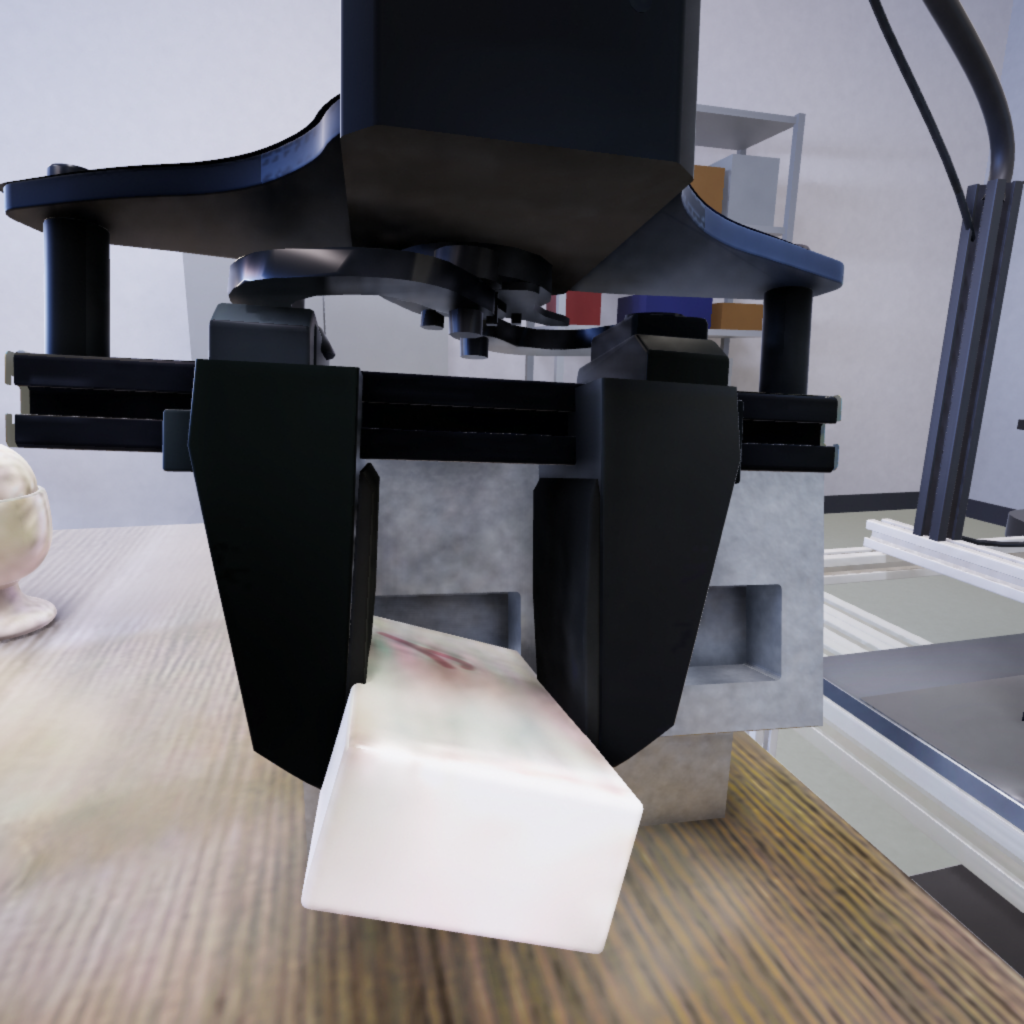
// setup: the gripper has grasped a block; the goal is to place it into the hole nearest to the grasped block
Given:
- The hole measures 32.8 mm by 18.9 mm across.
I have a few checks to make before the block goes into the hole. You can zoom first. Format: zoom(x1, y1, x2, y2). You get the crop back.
zoom(220, 480, 610, 870)
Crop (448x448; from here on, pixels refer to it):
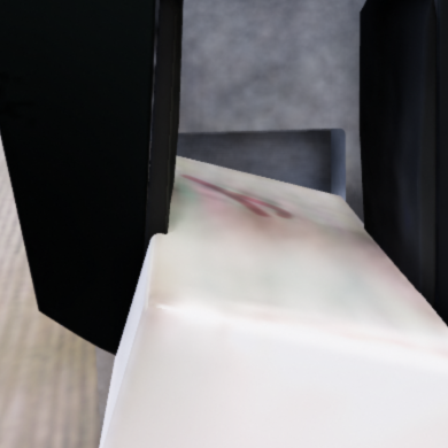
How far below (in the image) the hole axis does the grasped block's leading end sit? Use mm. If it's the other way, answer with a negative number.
4.0
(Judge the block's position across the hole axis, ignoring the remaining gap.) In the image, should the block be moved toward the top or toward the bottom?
Top
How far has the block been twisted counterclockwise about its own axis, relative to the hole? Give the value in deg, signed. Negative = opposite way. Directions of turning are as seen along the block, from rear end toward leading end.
-16
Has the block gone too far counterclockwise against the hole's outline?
No
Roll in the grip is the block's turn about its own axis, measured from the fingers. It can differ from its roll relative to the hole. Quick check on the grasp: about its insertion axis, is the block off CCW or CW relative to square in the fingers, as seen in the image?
CW
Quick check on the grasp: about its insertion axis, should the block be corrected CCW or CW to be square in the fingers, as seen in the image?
CCW
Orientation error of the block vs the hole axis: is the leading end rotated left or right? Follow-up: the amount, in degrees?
left, 1 degree
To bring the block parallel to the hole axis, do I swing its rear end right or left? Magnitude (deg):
left, 1 degree
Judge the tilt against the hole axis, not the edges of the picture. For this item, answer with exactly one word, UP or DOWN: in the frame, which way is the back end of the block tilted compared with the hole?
DOWN
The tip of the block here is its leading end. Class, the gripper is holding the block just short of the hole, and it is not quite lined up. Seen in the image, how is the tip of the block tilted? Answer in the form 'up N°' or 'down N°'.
up 2°
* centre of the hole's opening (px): (242, 191)
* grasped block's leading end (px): (241, 221)
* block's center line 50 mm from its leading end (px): (282, 375)
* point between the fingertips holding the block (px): (273, 293)
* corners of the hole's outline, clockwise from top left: (132, 134), (345, 128), (345, 246), (133, 258)
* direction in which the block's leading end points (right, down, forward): [-0.19, -0.05, 0.98]
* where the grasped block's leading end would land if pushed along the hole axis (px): (240, 217)
